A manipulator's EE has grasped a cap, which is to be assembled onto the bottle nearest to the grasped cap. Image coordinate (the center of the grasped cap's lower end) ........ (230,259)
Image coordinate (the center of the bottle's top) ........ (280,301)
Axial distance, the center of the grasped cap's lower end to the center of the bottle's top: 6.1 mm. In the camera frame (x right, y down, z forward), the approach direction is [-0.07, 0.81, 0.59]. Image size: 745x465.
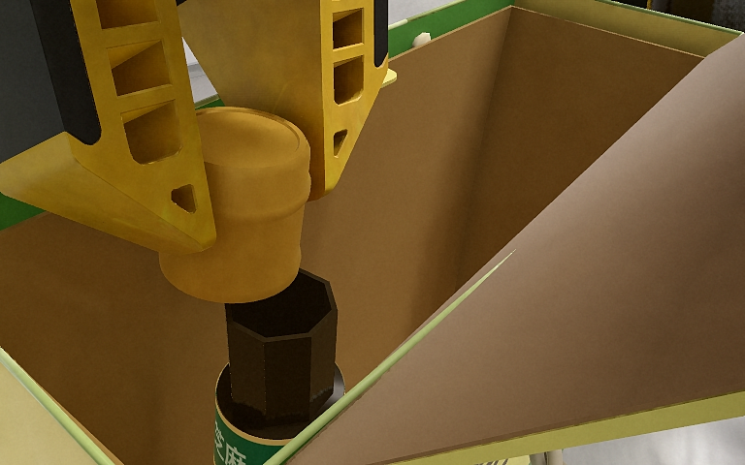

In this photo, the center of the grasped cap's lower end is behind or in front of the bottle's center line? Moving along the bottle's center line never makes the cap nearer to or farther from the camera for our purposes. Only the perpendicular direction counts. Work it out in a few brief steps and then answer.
Lower end at (230,259), bottle at (280,301)
Gap along the axis ≈ 6.1 mm
Pushed straight on, it lands at (232,278)
Its miss has a component of 25.4 px away from the viewer
Scale that way ≈ 2.65 px/mm
Offset = 25.4 / 2.65 = 9.6 mm
=> behind
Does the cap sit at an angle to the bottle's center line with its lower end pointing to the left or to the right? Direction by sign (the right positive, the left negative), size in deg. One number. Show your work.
Lower end at (230,259)
30 mm back along its center line: (237,150)
If it were straight, that would be at (224,152)
The difference has a component of 13.4 px to the right
At about 4.61 px/mm, that's 13.4 / 4.61 = 2.9 mm
Its rear end leans asin(2.9 / 30) = 6° that way, so its lower end points to the left
=> -6
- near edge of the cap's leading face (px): (230,303)
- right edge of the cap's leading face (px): (299,261)
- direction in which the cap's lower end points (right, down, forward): [-0.16, 0.83, 0.54]
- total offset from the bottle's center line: 15.0 mm
